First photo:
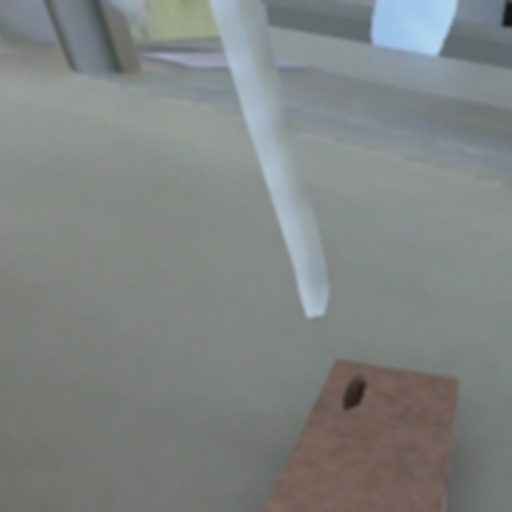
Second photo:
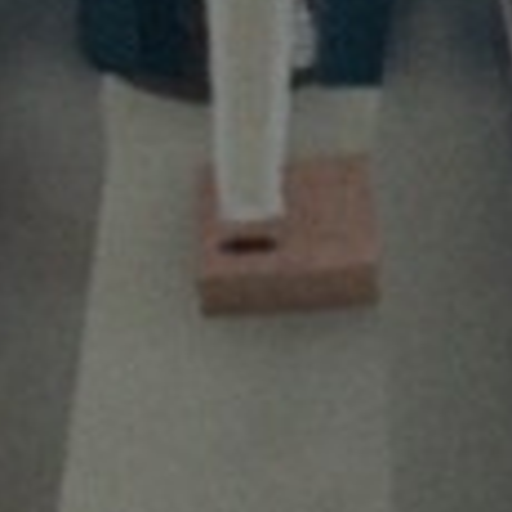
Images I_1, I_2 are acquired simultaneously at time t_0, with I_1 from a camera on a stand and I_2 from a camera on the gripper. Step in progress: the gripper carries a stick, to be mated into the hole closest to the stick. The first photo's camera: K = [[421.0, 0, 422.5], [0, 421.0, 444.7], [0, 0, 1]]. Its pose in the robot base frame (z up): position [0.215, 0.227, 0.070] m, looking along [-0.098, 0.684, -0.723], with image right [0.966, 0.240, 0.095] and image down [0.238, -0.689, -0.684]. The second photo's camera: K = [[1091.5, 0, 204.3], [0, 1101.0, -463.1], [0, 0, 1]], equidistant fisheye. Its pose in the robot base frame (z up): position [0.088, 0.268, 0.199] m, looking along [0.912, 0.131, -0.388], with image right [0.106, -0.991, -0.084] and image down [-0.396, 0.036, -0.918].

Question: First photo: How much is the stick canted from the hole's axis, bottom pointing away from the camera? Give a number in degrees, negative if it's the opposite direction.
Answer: 0

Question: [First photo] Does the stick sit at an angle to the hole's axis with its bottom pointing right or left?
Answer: right

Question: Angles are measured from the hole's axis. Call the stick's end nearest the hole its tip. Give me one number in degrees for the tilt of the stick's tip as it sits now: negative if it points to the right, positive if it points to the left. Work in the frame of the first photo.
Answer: -10°
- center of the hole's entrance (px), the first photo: (354, 392)
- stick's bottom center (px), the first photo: (321, 304)
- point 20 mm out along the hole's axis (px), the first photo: (352, 294)
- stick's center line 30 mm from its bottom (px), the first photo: (248, 48)
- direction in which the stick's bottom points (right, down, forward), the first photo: [0.08, 0.66, 0.75]
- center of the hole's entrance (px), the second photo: (248, 245)
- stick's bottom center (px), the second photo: (250, 215)
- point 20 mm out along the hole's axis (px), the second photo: (241, 188)
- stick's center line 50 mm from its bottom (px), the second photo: (253, 75)
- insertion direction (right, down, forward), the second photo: [0.08, 0.92, 0.39]
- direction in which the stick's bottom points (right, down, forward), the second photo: [0.03, 0.84, 0.54]
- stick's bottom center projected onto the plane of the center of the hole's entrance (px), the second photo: (256, 266)
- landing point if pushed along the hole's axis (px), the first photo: (329, 392)
